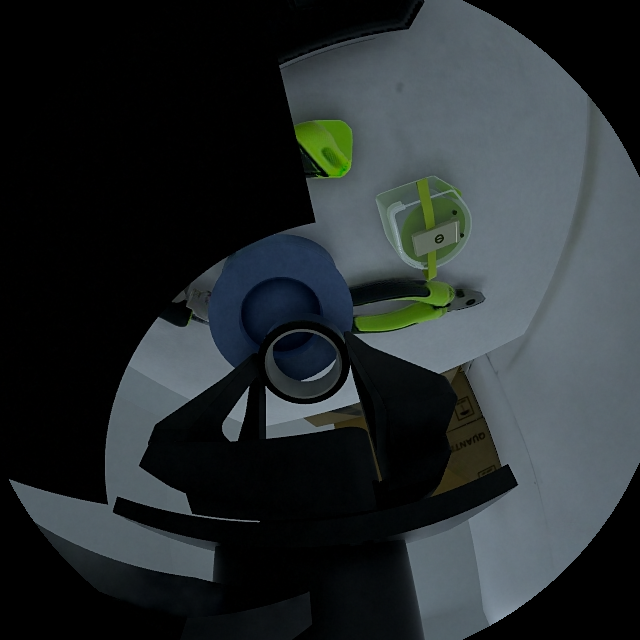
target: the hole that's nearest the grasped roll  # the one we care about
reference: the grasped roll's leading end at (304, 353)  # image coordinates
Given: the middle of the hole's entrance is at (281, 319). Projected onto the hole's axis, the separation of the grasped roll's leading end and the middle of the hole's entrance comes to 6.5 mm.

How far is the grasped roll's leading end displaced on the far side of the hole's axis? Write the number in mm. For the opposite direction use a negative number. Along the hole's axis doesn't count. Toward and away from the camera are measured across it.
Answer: 21.6
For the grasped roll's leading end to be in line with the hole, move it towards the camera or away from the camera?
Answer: Towards
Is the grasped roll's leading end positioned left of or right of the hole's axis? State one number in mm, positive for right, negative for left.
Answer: 10.2
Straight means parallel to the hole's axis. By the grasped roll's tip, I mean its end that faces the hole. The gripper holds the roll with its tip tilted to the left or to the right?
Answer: The tip is tilted to the right.
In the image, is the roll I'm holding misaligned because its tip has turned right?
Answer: Yes
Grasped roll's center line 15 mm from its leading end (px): (303, 363)
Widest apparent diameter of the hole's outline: 85 px
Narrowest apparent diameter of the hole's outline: 81 px
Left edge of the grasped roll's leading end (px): (264, 358)
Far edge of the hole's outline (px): (288, 357)
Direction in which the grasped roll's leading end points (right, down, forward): [-0.02, -0.26, 0.97]
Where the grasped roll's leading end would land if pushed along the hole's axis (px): (303, 349)
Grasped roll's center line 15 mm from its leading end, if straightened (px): (307, 364)
